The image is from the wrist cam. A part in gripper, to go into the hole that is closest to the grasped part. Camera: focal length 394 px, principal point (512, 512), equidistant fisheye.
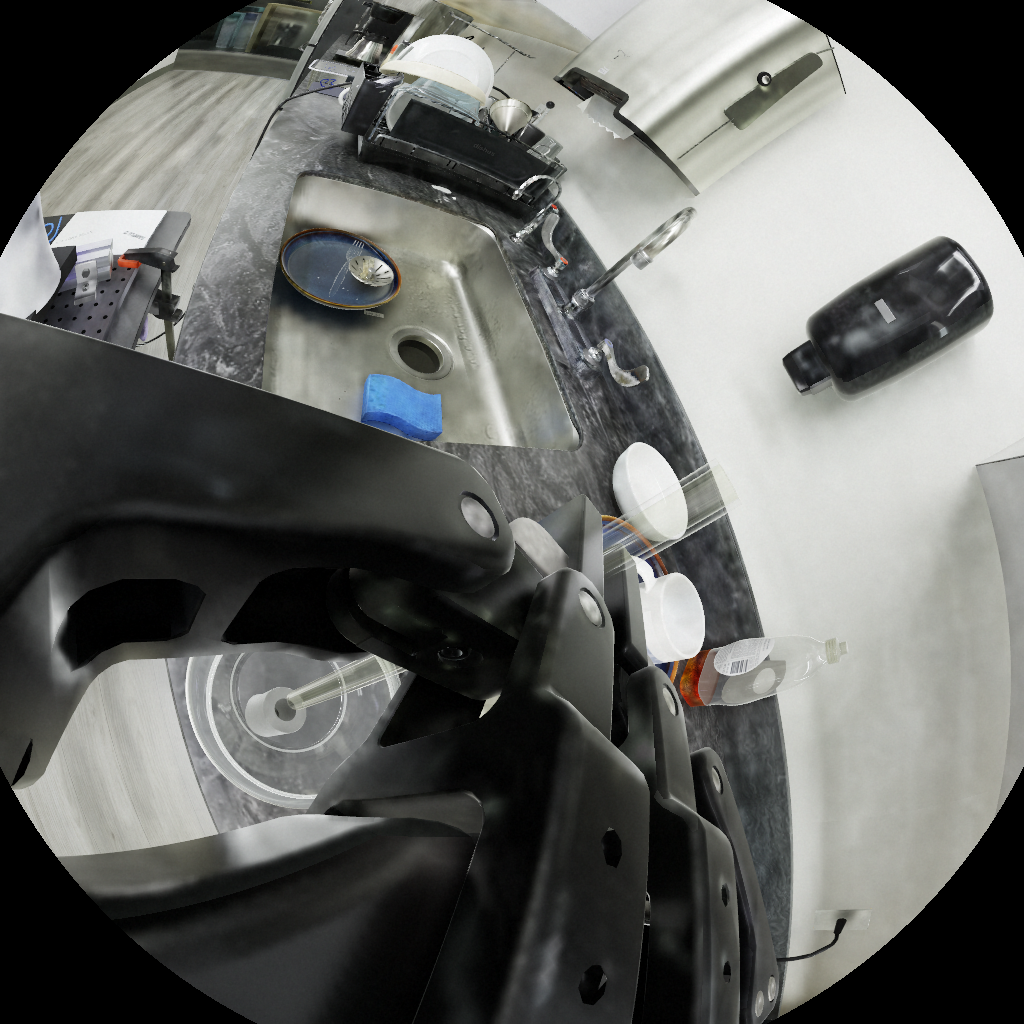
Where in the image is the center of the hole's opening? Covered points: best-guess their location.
(285, 709)

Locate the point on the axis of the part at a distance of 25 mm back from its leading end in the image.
(312, 693)

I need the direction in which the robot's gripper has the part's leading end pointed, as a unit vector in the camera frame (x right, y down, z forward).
[-0.73, 0.49, 0.47]

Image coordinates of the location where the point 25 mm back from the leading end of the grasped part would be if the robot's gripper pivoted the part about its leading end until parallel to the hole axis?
(313, 693)

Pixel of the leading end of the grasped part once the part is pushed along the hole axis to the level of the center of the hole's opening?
(294, 700)

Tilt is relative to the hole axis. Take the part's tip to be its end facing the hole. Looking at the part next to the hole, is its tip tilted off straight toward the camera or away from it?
Its tip is tilted off away from the camera.

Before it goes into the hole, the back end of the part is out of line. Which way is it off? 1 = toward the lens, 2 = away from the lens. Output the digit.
1

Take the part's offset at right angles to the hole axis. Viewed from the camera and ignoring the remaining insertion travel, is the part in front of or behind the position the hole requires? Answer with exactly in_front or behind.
behind

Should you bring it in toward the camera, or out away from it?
In toward the camera
